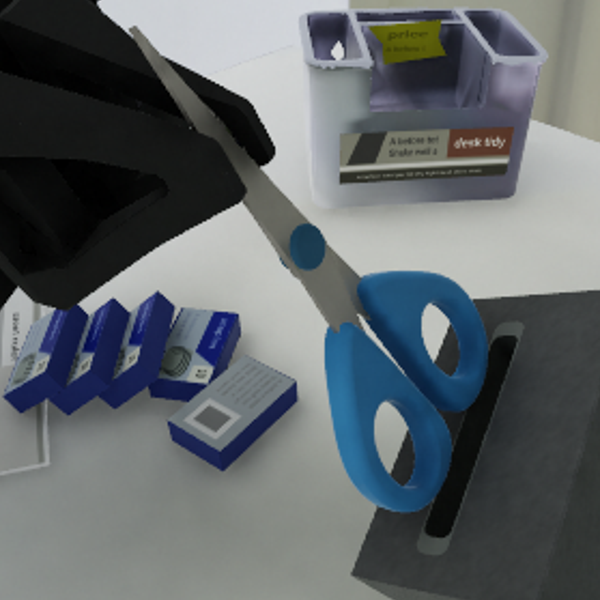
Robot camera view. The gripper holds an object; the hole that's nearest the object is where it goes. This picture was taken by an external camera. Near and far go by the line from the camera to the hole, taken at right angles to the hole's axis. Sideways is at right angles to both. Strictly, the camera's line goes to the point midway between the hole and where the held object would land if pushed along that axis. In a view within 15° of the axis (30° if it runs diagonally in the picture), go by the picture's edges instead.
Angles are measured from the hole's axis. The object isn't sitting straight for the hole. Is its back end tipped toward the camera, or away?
Toward
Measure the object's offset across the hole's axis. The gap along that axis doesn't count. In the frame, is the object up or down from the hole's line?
It's down from the line in the frame.
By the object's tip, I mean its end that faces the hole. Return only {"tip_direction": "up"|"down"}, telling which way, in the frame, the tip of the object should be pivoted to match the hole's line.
{"tip_direction": "up"}
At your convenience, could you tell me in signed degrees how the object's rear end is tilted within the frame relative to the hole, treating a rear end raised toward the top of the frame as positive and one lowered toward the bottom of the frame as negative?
+4°
